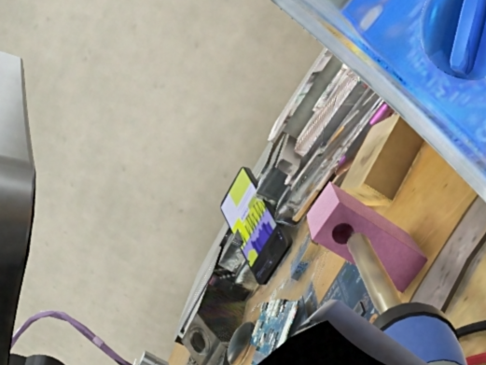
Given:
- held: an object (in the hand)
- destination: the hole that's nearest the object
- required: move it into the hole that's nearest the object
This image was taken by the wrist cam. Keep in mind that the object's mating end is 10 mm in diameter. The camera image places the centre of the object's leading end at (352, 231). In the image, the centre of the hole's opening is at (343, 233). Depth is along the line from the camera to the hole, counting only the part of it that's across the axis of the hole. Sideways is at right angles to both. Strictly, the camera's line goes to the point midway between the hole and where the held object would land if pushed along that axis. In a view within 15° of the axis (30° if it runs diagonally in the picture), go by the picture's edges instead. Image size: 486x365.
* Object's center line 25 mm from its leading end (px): (361, 249)
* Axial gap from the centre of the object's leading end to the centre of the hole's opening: 3 mm
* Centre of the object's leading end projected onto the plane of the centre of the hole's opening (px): (351, 230)
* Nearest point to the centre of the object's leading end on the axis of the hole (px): (343, 235)
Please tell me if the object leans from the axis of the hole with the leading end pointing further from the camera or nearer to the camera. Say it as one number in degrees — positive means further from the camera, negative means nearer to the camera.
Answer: +2
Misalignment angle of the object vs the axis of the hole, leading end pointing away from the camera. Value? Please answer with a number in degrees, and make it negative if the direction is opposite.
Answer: +2
